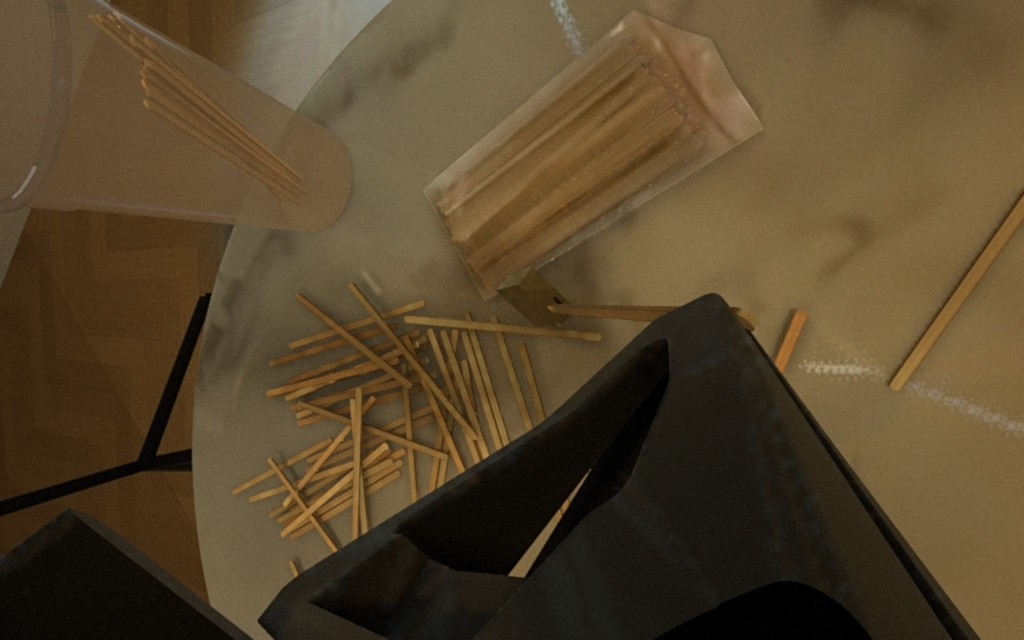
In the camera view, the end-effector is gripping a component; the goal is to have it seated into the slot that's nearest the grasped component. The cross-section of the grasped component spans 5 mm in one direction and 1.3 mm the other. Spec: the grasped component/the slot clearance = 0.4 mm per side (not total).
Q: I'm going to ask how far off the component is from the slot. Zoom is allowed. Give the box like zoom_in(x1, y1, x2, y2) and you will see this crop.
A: zoom_in(500, 250, 600, 350)
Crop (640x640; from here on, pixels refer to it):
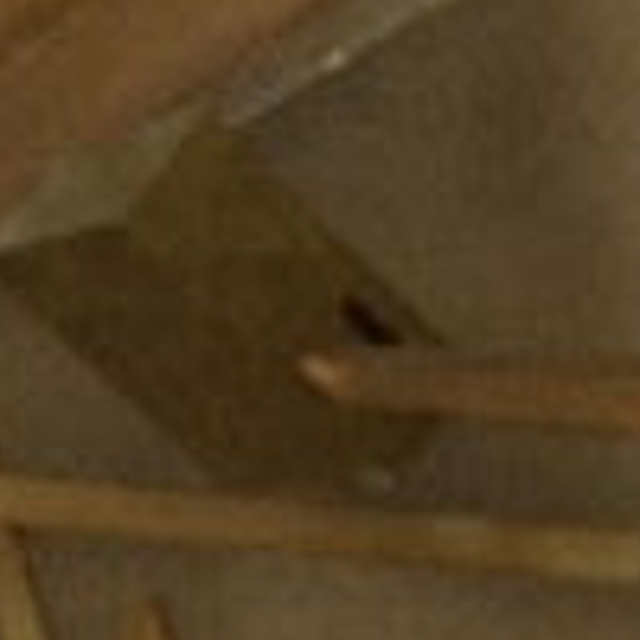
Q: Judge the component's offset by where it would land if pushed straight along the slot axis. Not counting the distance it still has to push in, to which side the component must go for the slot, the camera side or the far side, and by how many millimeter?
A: To the far side, 5 mm.
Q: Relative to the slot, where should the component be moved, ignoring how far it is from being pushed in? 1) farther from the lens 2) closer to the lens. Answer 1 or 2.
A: 1
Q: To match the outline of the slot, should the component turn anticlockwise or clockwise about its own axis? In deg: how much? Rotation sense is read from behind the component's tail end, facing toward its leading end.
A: 0°
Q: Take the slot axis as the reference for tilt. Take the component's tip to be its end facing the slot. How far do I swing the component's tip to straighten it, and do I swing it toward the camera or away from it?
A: 13°, toward the camera
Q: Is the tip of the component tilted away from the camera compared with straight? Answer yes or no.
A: yes
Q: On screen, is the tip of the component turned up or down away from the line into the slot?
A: up
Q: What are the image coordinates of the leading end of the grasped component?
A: (324,375)
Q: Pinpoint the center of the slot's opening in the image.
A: (371,328)
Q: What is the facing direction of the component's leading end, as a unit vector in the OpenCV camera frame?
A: [-0.16, -0.04, 0.99]
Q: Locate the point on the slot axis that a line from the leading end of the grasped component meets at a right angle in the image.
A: (378,328)
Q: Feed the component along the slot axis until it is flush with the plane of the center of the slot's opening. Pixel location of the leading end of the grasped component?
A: (318,375)
